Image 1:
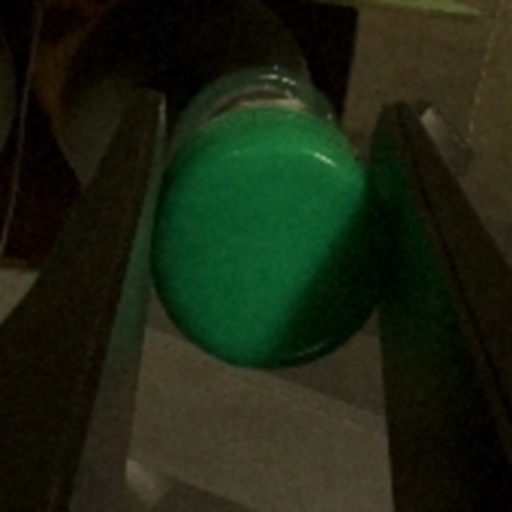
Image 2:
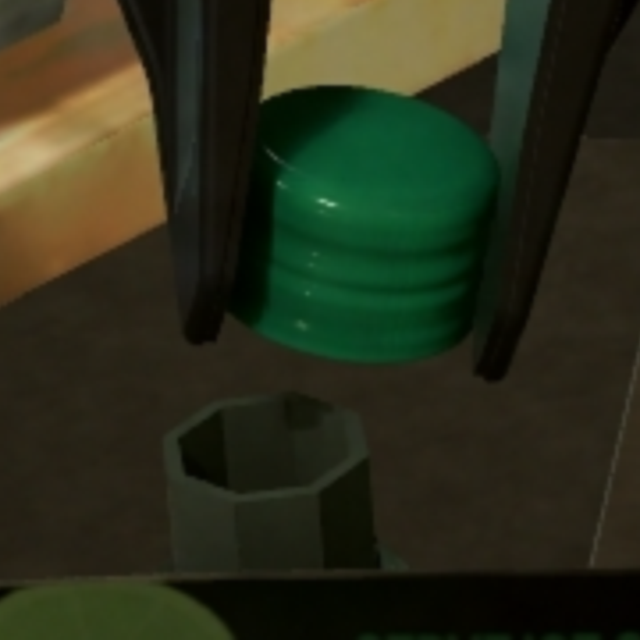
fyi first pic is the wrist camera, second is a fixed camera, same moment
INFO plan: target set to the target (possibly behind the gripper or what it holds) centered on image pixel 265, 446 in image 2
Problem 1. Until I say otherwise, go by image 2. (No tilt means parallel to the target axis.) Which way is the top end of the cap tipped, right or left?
It's tipped right.
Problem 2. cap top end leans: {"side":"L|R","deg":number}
{"side":"R","deg":14}
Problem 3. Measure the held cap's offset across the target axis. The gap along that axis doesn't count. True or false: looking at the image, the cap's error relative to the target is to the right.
True
